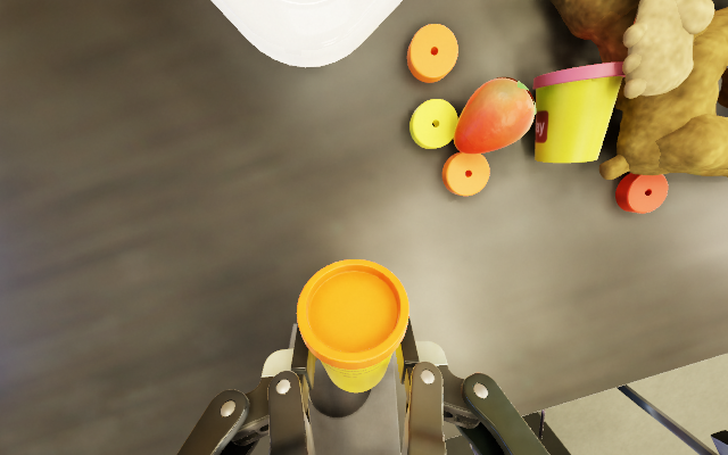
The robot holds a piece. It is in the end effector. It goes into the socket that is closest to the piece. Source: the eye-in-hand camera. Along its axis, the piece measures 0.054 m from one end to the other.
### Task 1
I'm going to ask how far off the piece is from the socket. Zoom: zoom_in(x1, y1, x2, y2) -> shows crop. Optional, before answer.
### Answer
zoom_in(270, 255, 470, 455)
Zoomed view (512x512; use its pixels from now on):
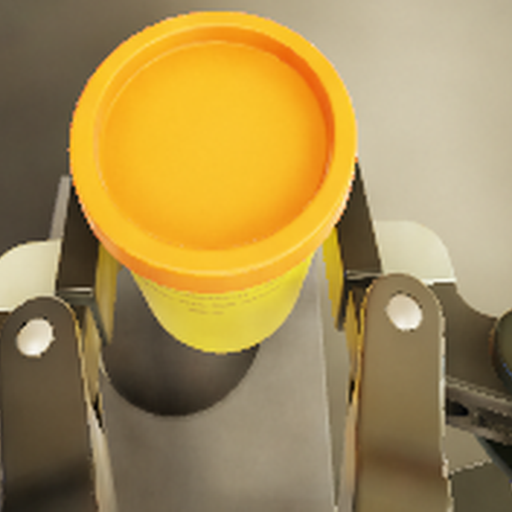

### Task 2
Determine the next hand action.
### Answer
Tilt the piece's tail end 5° nearer to the camera, pivoting on its leading end. Shift the piece 11.4 mm to the left and 2.9 mm nearer to the camera. Then slide it straight in.
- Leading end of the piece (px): [222, 257]
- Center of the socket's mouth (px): [178, 305]
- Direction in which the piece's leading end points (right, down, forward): [0.01, 0.76, 0.65]
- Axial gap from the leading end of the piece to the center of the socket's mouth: 18.8 mm
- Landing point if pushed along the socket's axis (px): [223, 284]
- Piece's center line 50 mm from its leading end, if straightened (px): [218, 155]
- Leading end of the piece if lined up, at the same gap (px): [173, 280]
